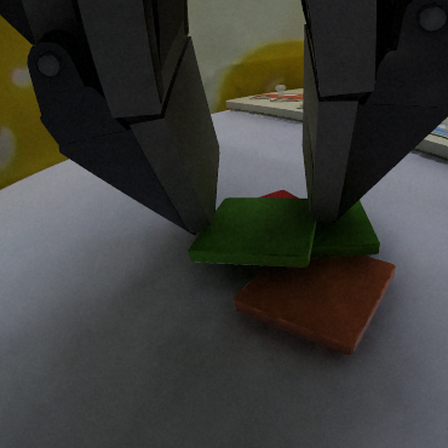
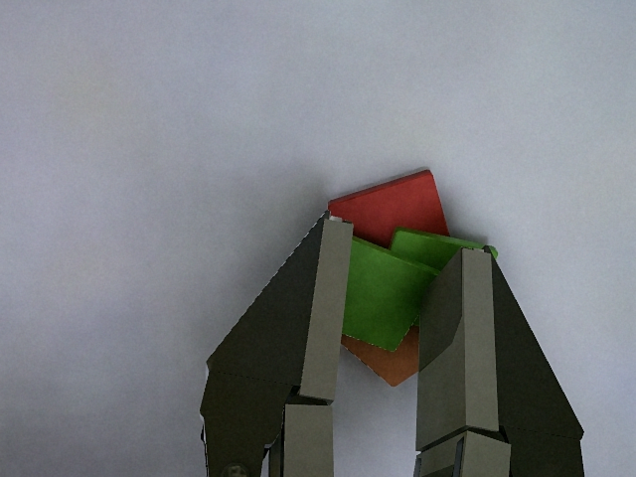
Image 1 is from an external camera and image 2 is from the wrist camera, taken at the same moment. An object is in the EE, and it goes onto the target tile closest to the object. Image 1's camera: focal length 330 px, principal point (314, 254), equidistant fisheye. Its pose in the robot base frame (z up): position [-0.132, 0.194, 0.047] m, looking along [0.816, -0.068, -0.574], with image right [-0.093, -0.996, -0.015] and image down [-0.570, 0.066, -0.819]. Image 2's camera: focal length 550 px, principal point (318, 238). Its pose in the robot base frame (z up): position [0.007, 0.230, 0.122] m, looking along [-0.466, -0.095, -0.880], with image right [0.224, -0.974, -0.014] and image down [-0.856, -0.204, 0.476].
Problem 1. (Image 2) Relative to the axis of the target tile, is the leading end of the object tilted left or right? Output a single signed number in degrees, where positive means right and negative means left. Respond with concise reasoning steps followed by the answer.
Leading end at (371, 292)
10 mm back along its center line: (373, 316)
If it were straight, that would be at (374, 316)
The difference has a component of 0.3 px left
At about 4.27 px/mm, that's 0.3 / 4.27 = 0.1 mm
Its tail end leans asin(0.1 / 10) = 1° that way, so its leading end points right
Answer: 1
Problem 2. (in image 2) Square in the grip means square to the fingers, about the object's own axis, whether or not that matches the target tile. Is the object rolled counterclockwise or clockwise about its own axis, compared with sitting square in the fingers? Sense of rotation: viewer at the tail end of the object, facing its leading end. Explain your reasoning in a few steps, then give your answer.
Across its leading end, its midline runs from (324, 274) to (416, 309)
Square in the fingers, that would run from (321, 282) to (420, 302)
So it's rolled about 11° clockwise
Answer: Clockwise
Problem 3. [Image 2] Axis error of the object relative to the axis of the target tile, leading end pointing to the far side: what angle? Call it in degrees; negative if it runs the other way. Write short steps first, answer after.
If it were straight, the object would be seen about 34° from end-on
It's seen about 34° from end-on
Its tail end leans 34 - 34 = 0°
Answer: 0
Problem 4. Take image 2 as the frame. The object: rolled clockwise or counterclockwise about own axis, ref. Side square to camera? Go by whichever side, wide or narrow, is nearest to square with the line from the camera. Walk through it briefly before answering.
Across its leading end, its midline runs from (324, 274) to (416, 309)
Square to the camera, that would run from (320, 297) to (422, 287)
So it's rolled about 32° clockwise
Answer: Clockwise
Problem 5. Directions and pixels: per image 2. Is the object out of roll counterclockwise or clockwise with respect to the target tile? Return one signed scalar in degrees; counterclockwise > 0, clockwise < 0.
-11
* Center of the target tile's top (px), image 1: (318, 219)
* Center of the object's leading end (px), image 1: (259, 232)
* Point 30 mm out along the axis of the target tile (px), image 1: (316, 97)
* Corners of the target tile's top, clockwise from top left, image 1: (267, 200), (358, 195), (382, 244), (264, 251)
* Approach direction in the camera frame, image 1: [0.02, 0.82, 0.57]
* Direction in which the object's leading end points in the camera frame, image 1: [0.02, 0.82, 0.58]
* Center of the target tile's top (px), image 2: (431, 285)
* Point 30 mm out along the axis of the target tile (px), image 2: (456, 368)
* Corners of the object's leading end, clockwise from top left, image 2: (346, 232), (441, 270), (392, 345), (303, 312)
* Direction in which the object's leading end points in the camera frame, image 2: [0.02, -0.48, 0.88]
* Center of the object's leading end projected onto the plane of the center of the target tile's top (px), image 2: (371, 291)
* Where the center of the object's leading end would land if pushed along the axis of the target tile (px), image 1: (260, 233)
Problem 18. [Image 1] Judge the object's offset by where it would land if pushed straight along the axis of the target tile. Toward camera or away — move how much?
5.2 mm away from the camera.
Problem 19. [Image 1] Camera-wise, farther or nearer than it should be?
Nearer
